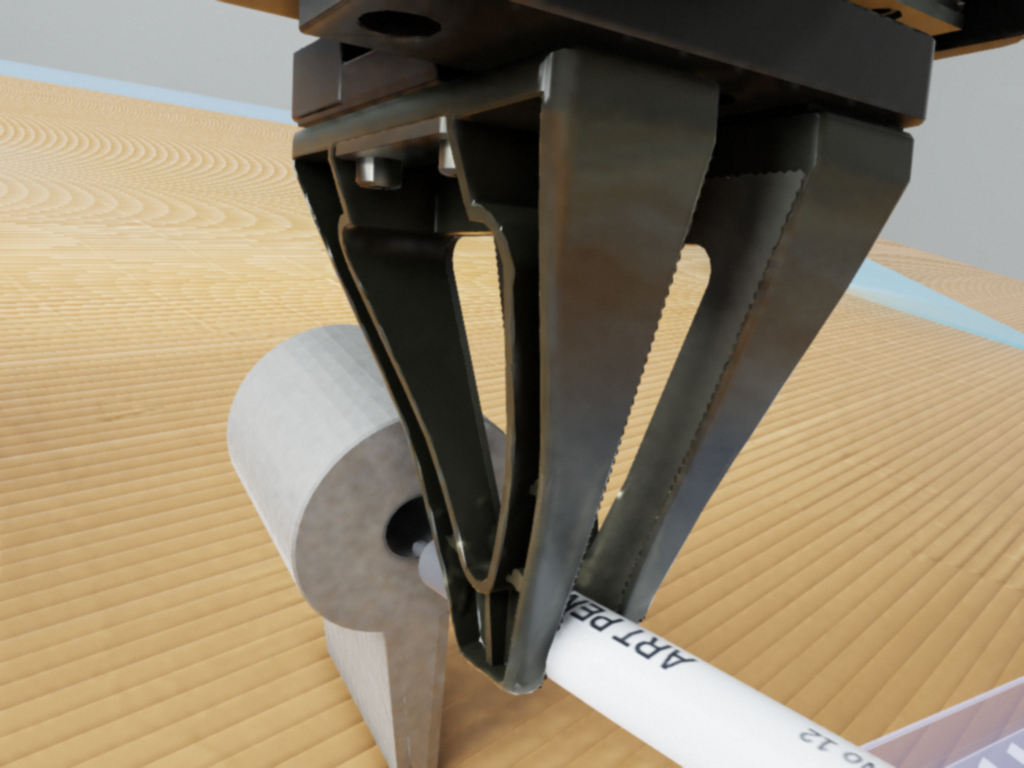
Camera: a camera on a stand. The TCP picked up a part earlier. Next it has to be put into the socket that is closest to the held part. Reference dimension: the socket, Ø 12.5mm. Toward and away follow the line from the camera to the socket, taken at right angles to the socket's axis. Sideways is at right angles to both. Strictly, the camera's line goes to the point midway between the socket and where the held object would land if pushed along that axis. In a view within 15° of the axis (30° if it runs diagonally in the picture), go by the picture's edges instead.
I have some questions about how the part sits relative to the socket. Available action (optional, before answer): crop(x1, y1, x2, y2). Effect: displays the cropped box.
crop(330, 470, 500, 640)
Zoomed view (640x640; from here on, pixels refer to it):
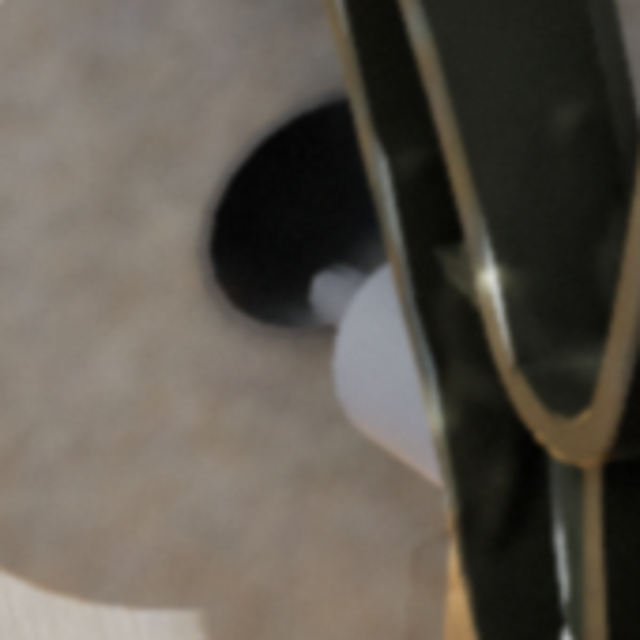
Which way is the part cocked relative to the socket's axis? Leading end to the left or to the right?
Left
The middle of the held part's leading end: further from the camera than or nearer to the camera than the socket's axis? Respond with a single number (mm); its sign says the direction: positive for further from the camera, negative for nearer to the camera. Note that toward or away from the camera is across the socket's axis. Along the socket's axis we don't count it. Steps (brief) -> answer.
Leading end at (325,285), socket at (333,213)
Gap along the axis ≈ 0.7 mm
Pushed straight in, it lands at (319,278)
Its miss has a component of 40.9 px further from the camera
Scale that way ≈ 15.79 px/mm
Offset = 40.9 / 15.79 = 2.6 mm
=> 2.6
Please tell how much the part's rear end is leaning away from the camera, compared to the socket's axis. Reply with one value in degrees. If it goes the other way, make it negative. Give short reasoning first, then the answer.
If it were straight, the part would be seen about 43° from end-on
It's seen about 33° from end-on
Its rear end leans 43 - 33 = 10° nearer to the camera, so its leading end points further from the camera
=> -10
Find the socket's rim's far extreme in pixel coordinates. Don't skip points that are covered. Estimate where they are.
(393,289)
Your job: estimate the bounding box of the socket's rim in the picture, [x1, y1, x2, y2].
[209, 97, 452, 327]
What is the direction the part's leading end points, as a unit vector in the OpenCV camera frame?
[-0.56, -0.12, 0.82]
